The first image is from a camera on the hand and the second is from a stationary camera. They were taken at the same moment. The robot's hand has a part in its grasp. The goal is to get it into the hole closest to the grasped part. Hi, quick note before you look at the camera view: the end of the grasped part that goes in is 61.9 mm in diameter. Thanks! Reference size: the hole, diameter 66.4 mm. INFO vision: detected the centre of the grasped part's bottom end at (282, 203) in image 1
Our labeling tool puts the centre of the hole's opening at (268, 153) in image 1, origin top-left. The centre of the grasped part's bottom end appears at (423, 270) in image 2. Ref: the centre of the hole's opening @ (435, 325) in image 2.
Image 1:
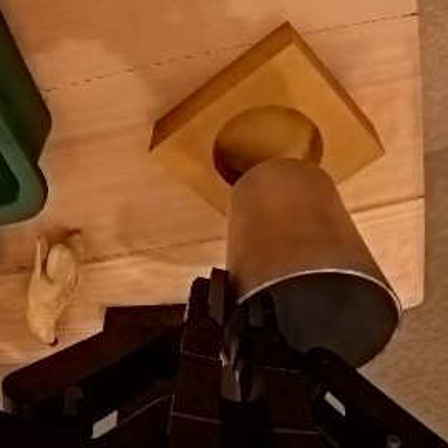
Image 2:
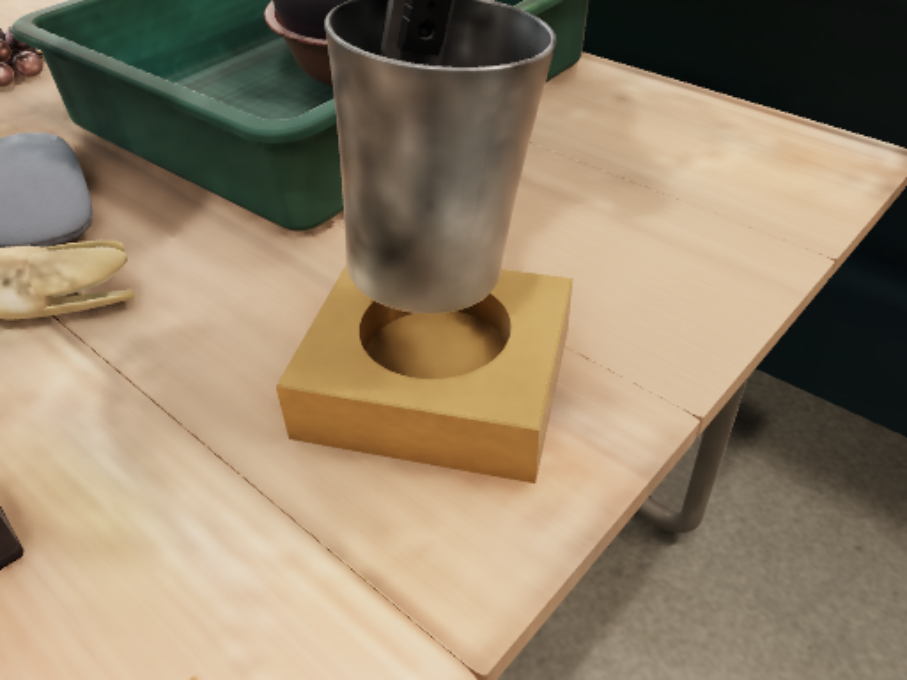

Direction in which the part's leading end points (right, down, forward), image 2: [-0.08, 0.77, 0.63]
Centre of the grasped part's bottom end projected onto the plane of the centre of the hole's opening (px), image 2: (427, 339)

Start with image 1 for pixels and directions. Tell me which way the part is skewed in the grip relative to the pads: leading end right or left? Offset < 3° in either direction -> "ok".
Left

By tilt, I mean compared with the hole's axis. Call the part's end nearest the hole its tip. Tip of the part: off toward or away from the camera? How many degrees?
Away, 6.2°
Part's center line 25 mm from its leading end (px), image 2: (426, 215)

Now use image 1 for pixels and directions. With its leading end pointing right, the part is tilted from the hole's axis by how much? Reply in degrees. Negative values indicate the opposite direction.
-2.0

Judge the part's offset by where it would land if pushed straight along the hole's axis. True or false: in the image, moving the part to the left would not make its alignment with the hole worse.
True

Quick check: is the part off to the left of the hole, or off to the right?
It's off to the right.
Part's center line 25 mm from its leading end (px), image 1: (288, 231)
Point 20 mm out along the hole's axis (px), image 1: (270, 173)
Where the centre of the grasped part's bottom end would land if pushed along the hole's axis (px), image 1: (276, 162)

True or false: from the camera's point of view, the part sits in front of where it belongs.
False

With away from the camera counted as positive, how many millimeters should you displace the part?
-8 mm
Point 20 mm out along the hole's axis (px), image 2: (433, 289)
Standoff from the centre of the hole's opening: 37 mm

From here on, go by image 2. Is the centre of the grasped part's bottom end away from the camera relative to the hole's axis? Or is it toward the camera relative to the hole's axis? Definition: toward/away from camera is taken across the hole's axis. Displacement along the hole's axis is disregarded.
Toward

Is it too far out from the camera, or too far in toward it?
Too far in toward the camera, 9 mm.
